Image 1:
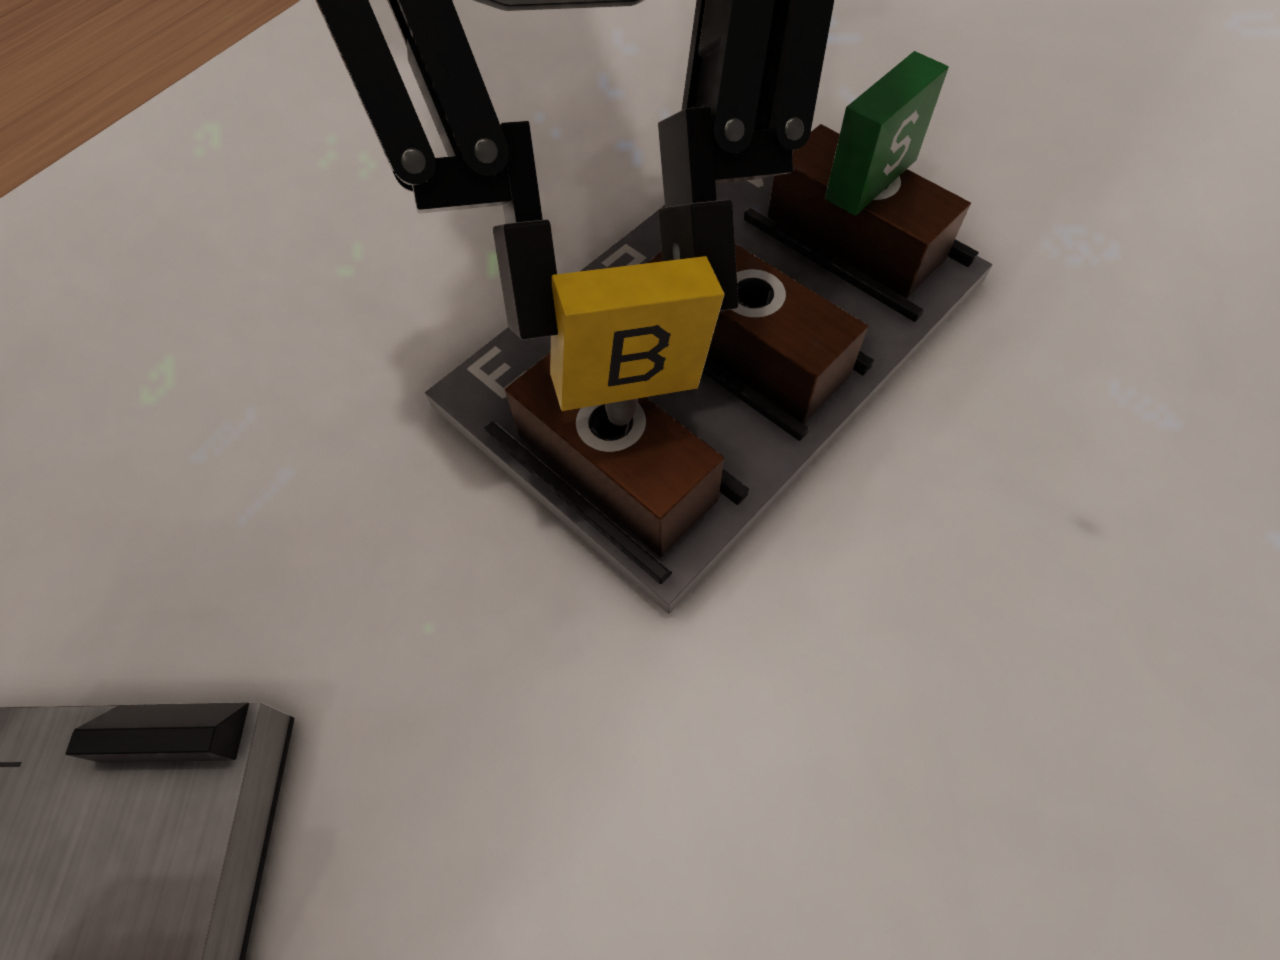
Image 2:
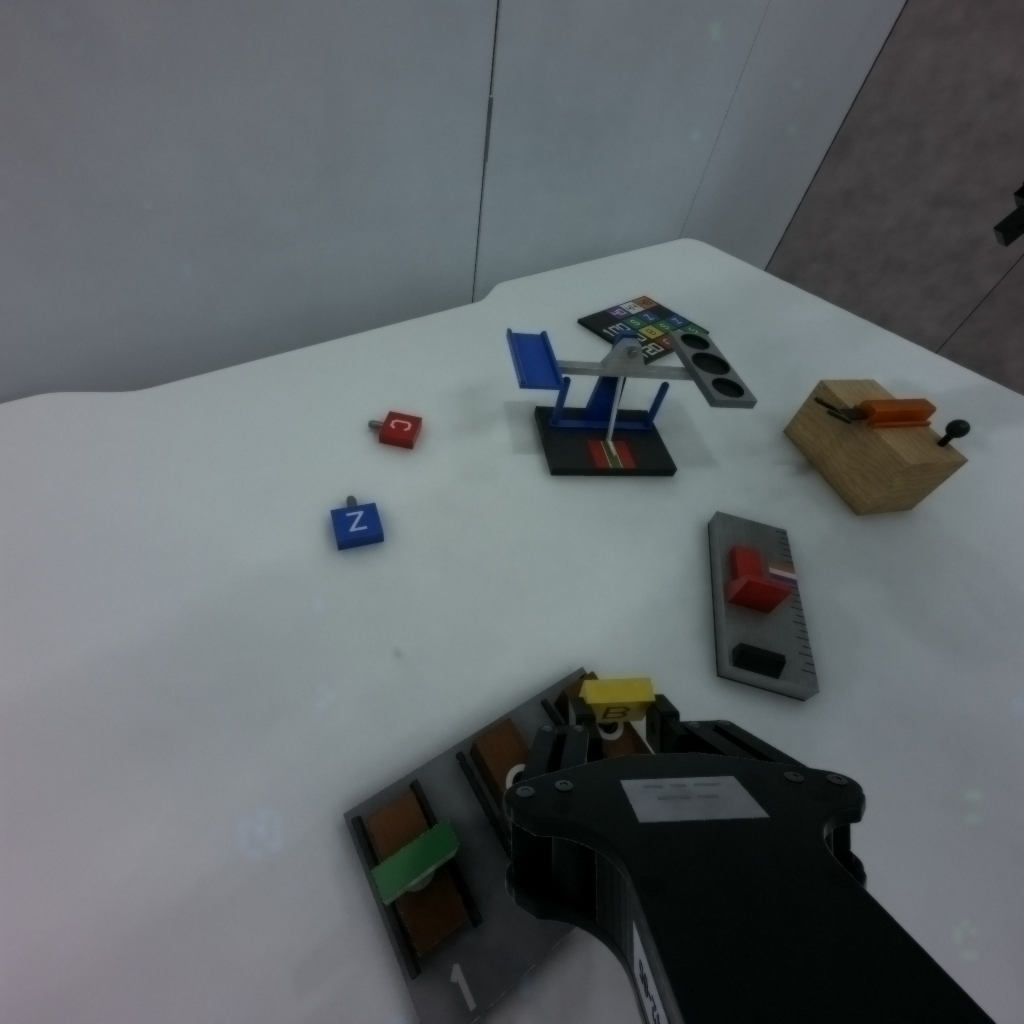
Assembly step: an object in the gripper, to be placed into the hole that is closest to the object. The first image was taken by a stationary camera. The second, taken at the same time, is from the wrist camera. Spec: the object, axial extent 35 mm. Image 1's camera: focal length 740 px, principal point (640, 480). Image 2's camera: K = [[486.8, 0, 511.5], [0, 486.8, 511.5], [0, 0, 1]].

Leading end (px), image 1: (619, 417)
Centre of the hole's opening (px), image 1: (610, 421)
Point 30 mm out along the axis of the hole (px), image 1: (599, 320)
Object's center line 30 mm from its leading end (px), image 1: (635, 306)
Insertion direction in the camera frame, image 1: [0.03, 0.48, 0.88]
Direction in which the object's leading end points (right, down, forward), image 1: [-0.11, 0.53, 0.84]
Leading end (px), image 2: (605, 719)
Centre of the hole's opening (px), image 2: (608, 723)
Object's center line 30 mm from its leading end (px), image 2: (617, 694)
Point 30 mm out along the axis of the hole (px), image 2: (631, 697)
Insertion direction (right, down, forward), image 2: [-0.15, 0.65, 0.74]
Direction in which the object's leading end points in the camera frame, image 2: [-0.01, 0.65, 0.76]
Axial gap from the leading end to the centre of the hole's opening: 2.0 mm
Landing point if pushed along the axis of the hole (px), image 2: (604, 721)
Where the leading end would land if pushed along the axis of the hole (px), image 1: (619, 422)
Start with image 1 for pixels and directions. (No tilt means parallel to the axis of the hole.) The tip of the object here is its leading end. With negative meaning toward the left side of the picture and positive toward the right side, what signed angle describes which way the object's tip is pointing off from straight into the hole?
-8°
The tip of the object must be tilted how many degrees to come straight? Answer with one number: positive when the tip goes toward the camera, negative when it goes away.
-2°
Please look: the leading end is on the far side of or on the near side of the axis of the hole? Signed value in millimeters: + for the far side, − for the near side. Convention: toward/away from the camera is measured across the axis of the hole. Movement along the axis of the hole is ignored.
-0.5
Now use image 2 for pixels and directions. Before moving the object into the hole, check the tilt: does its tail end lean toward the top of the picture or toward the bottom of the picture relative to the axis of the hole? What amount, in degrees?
Down, 1°
